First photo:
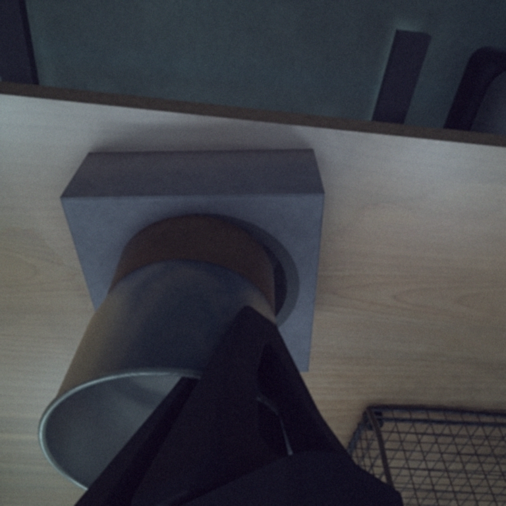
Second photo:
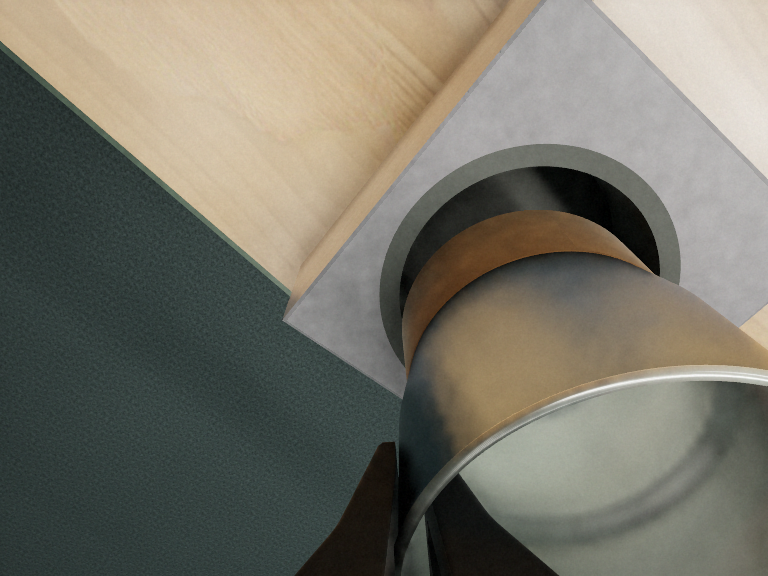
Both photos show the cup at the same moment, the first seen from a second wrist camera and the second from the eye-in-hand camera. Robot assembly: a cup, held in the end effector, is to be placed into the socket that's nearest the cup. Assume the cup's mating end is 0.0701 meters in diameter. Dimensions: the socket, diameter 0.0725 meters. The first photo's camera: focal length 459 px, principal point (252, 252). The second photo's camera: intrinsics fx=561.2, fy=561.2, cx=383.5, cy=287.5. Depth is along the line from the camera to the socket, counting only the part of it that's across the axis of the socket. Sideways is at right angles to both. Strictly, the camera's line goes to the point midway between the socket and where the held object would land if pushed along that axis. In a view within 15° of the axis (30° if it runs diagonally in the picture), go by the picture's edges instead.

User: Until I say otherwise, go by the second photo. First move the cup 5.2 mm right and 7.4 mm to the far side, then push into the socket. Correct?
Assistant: No. That move goes the wrong way. Move the cup 5.2 mm right and 7.4 mm to the near side. Then slide it straight in.
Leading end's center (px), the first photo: (196, 279)
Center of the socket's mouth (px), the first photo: (208, 289)
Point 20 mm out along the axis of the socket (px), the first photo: (205, 321)
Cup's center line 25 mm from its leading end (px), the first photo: (190, 319)
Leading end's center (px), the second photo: (522, 325)
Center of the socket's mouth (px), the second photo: (528, 295)
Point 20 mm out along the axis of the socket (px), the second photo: (547, 329)
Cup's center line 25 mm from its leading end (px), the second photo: (546, 375)
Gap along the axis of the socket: 1.4 mm
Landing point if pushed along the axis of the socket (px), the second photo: (521, 323)
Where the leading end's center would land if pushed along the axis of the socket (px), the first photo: (196, 277)
